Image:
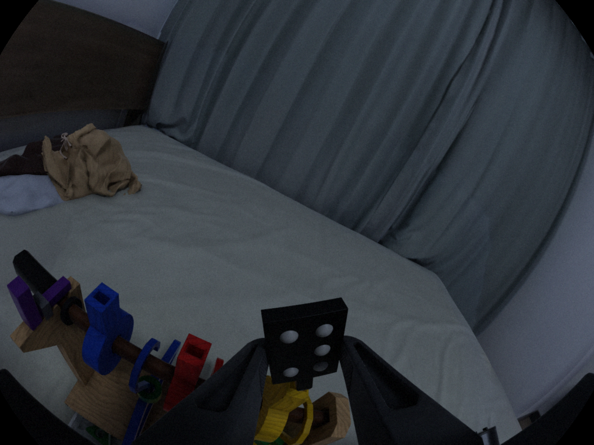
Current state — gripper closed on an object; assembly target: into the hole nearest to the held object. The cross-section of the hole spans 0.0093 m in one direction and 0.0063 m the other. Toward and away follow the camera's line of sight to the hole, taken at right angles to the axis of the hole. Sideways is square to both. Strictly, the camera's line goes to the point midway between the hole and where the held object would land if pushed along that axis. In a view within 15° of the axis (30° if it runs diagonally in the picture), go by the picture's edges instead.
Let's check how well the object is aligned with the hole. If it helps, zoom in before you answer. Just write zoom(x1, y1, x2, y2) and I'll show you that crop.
zoom(240, 315, 370, 445)
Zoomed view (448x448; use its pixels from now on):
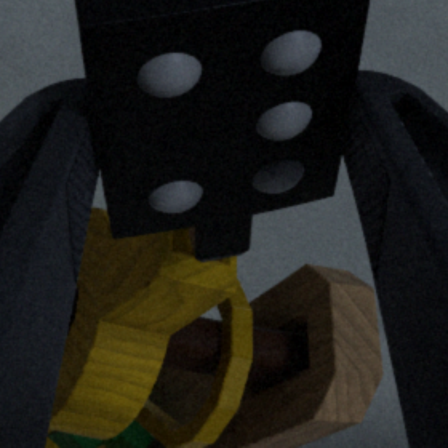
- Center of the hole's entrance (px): (200, 239)
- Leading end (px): (218, 251)
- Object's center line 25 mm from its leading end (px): (220, 161)
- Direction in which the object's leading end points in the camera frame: [0.01, 0.93, 0.36]
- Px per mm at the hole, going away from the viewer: 4.7
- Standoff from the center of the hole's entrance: 14.0 mm
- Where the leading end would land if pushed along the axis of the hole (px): (177, 282)
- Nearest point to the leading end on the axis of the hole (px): (241, 204)
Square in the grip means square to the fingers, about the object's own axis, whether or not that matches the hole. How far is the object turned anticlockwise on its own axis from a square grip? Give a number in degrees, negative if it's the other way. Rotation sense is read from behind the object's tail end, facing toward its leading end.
13.3
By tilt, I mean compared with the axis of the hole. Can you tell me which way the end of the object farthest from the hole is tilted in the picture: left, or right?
Left
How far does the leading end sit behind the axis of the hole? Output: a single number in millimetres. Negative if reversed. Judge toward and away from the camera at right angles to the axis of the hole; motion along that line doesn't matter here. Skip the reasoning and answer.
-9.7
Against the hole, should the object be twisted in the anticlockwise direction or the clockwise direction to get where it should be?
clockwise
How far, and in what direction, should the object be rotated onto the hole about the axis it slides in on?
14.1 degrees clockwise
